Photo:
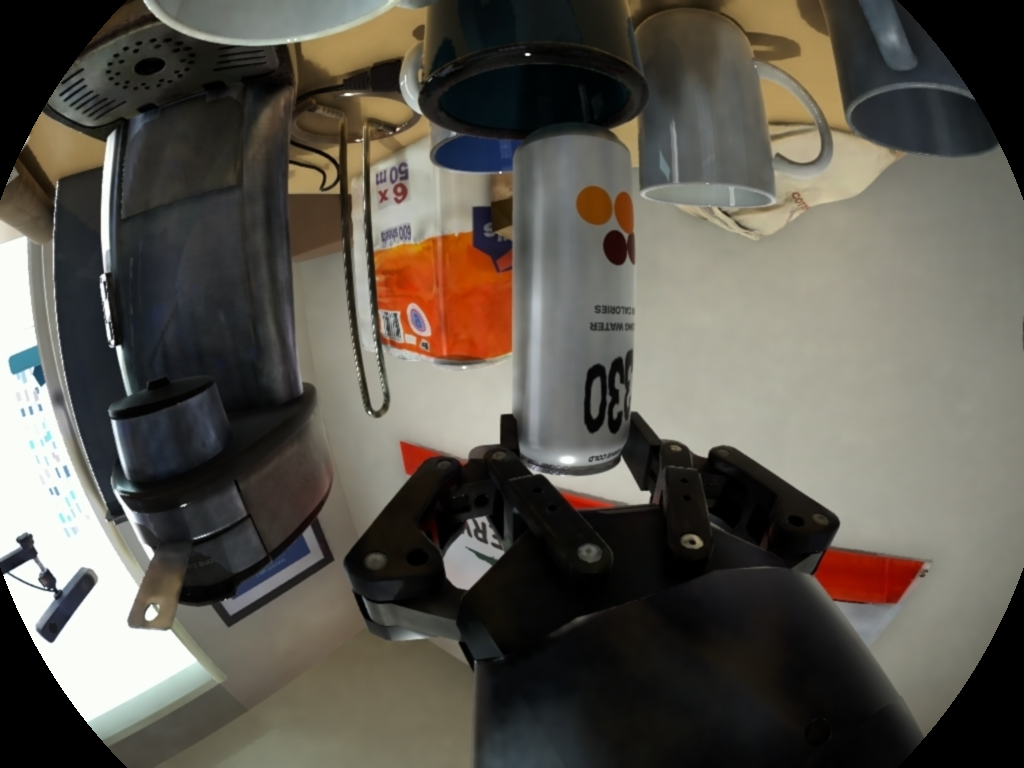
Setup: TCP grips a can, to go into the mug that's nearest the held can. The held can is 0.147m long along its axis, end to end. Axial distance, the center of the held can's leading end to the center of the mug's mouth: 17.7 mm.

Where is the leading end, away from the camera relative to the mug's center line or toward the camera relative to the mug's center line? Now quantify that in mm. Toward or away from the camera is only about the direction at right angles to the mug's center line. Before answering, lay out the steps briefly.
Leading end at [571, 144], mug at [533, 106]
Gap along the axis ≈ 17.7 mm
Pushed straight in, it lands at [569, 111]
Its miss has a component of 6.2 px away from the camera
Scale that way ≈ 0.78 px/mm
Offset = 6.2 / 0.78 = 7.9 mm
So: Away, 7.9 mm
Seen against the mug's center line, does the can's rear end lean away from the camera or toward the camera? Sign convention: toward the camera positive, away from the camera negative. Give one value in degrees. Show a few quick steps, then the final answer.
If it were straight, the can would be seen about 72° from end-on
It's seen about 63° from end-on
Its rear end leans 72 - 63 = 9° toward the camera, so its leading end points away from the camera
So: 9
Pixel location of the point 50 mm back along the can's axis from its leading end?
[575, 244]
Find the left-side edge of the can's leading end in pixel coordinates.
[521, 146]
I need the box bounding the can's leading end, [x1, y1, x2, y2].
[522, 121, 620, 163]
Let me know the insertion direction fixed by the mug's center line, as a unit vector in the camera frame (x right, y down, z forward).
[-0.04, -0.95, -0.32]
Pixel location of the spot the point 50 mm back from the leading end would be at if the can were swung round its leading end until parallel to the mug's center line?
[576, 246]
